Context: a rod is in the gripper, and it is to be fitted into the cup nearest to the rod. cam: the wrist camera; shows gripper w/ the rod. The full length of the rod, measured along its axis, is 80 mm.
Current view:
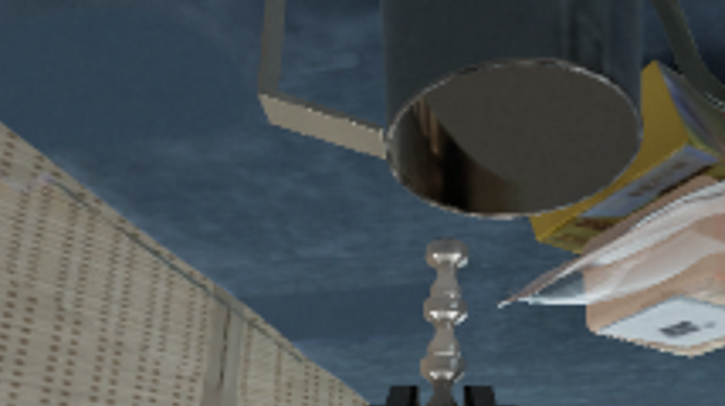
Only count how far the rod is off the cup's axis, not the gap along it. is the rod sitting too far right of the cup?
no

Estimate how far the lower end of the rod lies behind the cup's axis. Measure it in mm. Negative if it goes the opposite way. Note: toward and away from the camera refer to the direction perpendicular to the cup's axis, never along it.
13

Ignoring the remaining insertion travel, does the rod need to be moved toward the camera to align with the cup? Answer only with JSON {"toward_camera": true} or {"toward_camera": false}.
{"toward_camera": true}
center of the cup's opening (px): (511, 154)
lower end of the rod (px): (447, 246)
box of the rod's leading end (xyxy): [425, 236, 468, 256]
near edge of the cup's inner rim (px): (517, 65)
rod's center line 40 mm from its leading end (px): (443, 389)
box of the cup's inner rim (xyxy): [391, 66, 638, 215]
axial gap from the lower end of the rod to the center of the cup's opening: 19 mm
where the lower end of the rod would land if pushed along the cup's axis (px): (447, 184)
